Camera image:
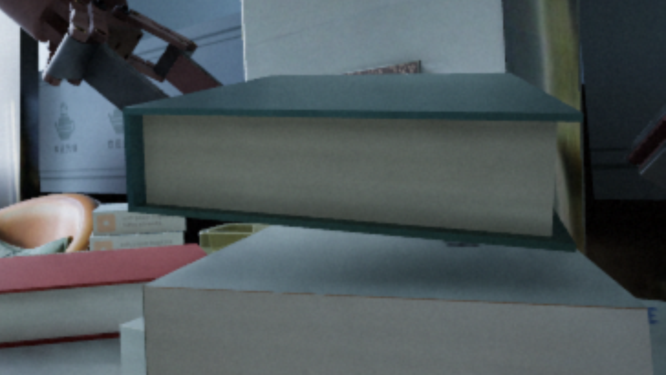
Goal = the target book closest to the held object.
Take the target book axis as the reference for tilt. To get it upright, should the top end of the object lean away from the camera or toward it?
away

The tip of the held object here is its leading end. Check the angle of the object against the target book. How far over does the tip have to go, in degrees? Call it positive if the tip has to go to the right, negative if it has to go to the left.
+4°

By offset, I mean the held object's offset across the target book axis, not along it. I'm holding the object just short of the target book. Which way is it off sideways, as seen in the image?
Left.

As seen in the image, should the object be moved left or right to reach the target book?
Right

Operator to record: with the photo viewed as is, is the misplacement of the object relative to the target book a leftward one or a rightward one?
Leftward
